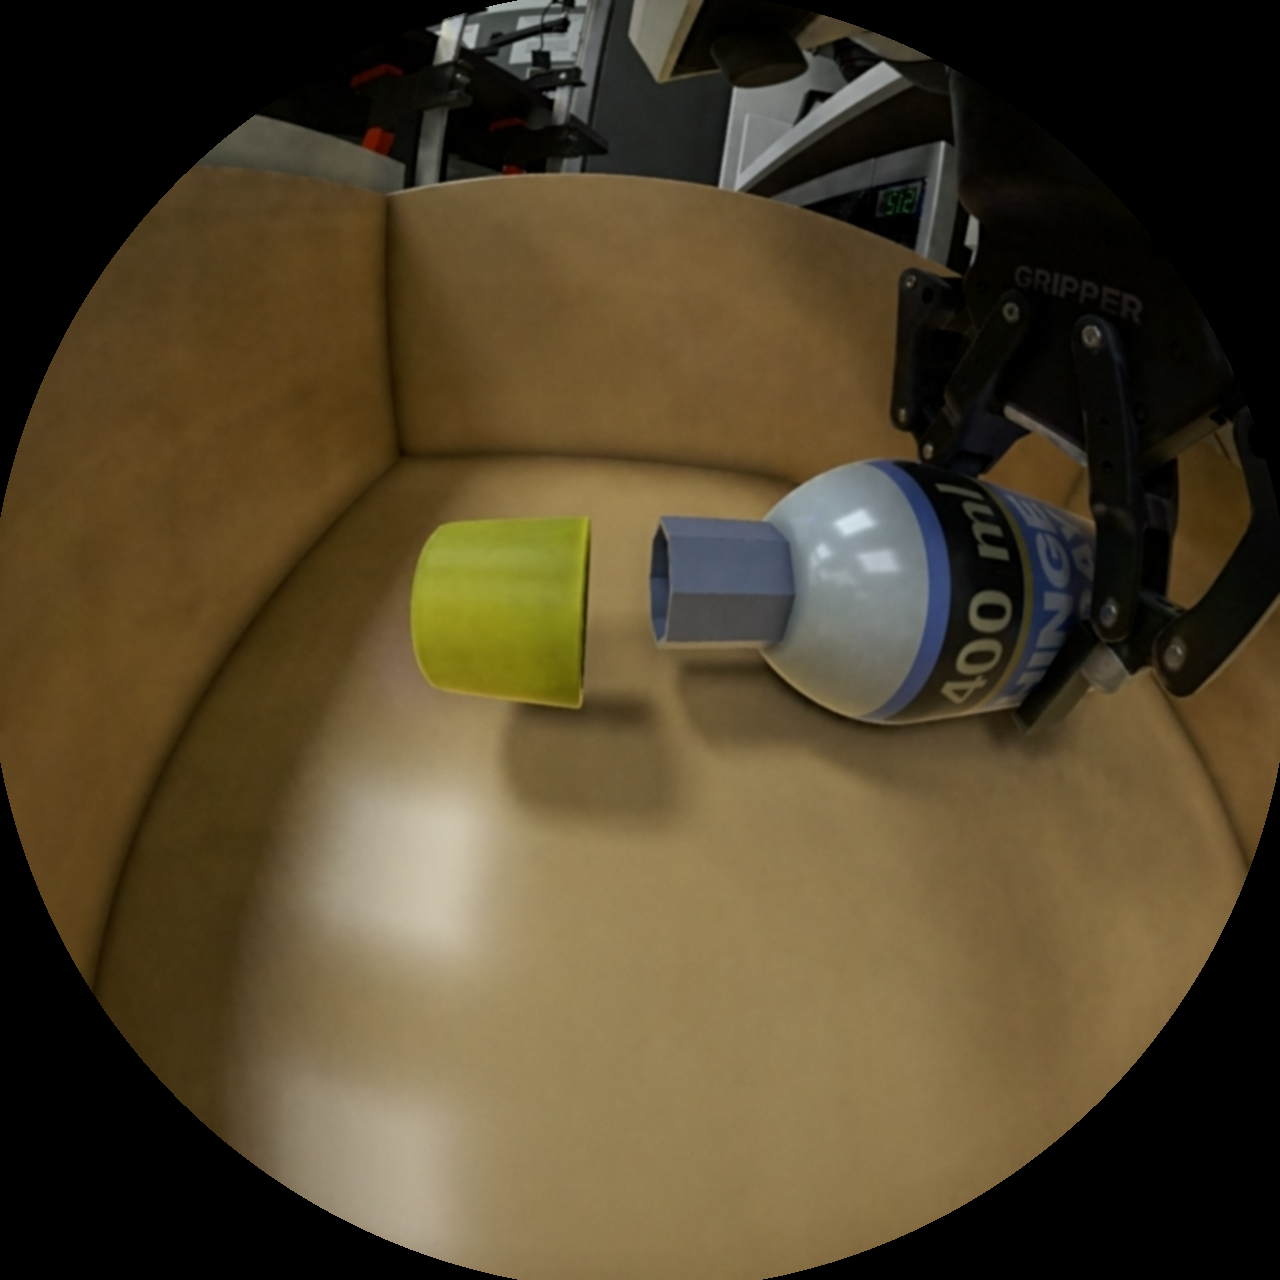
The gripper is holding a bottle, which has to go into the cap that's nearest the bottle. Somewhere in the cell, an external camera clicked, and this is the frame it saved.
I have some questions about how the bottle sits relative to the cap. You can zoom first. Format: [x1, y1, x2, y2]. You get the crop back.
[460, 330, 1080, 950]
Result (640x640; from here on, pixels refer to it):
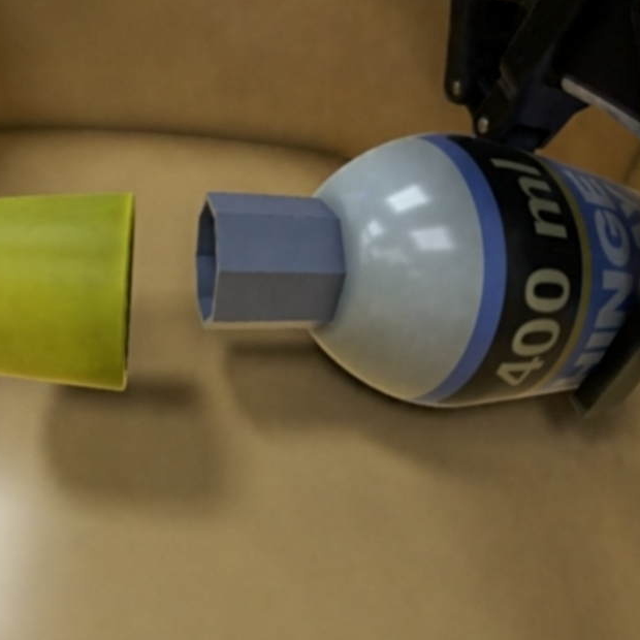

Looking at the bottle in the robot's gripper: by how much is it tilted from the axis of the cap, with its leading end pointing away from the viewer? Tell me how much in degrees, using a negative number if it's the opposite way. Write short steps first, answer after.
Leading end at (205, 262)
50 mm back along its center line: (414, 268)
If it were straight, that would be at (417, 280)
The difference has a component of 3.3 px away from the viewer
At about 2.29 px/mm, that's 3.3 / 2.29 = 1.4 mm
Its rear end leans asin(1.4 / 50) = 2° that way, so its leading end points toward the viewer
=> -2

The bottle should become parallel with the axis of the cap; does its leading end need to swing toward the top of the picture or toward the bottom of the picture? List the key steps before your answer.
Leading end at (205, 262)
50 mm back along its center line: (414, 268)
If it were straight, that would be at (417, 280)
The difference has a component of 12.1 px toward the top of the picture
At about 4.27 px/mm, that's 12.1 / 4.27 = 2.8 mm
Its rear end leans asin(2.8 / 50) = 3° that way, so its leading end points toward the bottom of the picture
=> Up

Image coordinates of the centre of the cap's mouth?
(129, 291)

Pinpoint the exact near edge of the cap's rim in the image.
(126, 295)

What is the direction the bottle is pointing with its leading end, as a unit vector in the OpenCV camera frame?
[-0.99, 0.01, -0.12]

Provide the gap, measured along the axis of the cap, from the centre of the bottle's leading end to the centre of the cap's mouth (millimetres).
14.5 mm

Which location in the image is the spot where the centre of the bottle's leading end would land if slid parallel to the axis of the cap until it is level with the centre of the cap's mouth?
(133, 257)

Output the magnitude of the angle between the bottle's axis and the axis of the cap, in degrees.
4 deg
